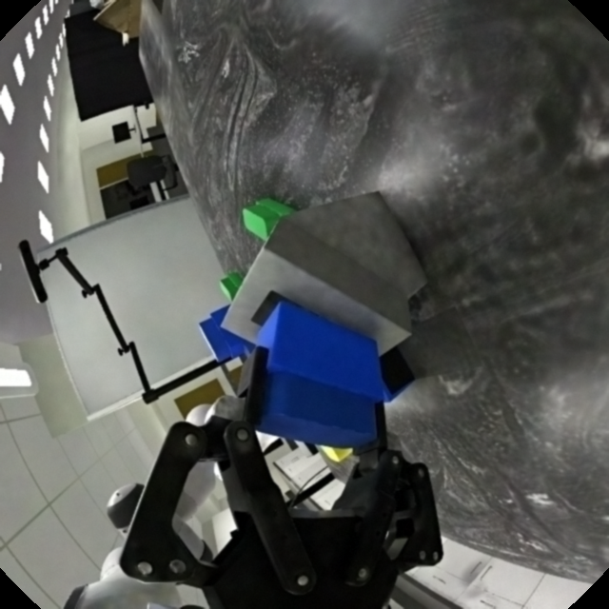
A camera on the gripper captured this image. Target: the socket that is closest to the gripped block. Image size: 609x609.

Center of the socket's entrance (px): (306, 330)
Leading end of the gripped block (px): (318, 337)
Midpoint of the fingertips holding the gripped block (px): (316, 368)
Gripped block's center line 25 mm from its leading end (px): (317, 374)
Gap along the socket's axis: 6.8 mm
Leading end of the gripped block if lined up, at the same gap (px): (304, 339)
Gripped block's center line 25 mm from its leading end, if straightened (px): (311, 373)
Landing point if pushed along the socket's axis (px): (320, 328)
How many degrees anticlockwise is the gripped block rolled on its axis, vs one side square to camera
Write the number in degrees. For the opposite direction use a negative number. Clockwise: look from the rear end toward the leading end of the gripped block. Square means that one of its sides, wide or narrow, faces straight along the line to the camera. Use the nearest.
-30.6
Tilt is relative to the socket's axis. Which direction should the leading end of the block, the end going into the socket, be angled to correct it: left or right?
right
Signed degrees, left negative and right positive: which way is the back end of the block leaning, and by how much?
+7.2°
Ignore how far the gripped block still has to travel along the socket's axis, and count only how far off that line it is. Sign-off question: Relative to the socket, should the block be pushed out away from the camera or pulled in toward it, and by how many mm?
Out away from the camera, 4.1 mm
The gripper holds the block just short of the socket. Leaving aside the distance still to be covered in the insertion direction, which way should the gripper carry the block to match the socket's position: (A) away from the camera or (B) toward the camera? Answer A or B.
A
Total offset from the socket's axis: 8.6 mm
